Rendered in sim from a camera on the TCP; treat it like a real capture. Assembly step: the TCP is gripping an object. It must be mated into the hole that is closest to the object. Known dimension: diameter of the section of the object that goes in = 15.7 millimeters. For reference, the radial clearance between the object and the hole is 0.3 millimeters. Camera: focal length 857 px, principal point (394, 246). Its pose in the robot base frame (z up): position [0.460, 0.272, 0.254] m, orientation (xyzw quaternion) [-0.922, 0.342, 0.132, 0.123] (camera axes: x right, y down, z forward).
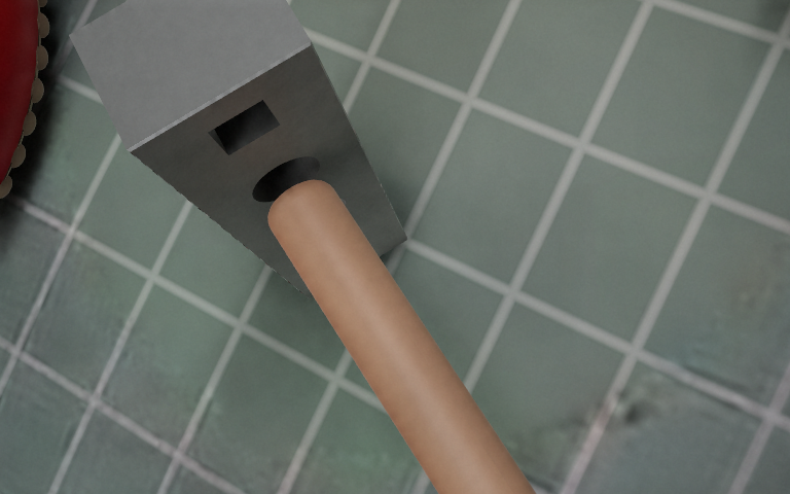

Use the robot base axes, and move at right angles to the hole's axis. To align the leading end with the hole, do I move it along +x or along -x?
-x
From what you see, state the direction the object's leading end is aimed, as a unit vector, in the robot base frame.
[0.09, 1.00, 0.03]
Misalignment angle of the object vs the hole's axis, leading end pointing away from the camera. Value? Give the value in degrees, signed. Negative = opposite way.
-1
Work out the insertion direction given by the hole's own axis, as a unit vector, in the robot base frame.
[0.14, 0.99, 0.00]
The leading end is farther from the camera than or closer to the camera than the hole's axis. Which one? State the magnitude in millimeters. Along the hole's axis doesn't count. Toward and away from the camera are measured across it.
closer, 4 mm
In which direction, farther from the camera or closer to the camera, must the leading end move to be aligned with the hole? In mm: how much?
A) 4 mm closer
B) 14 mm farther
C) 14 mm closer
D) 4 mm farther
D
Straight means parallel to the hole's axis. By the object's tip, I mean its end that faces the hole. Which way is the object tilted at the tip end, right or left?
Left
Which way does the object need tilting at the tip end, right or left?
Right
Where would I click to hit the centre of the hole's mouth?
(286, 179)
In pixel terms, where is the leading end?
(293, 195)
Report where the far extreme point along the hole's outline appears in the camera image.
(293, 192)
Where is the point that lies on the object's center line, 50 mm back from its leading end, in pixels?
(423, 395)
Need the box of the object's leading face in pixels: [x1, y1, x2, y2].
[264, 174, 322, 216]
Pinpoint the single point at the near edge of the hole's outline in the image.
(278, 165)
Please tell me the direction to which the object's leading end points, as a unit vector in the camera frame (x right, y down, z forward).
[-0.54, -0.80, 0.27]
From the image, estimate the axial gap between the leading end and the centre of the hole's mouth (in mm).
6 mm
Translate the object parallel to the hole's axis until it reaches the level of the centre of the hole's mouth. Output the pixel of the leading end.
(281, 173)
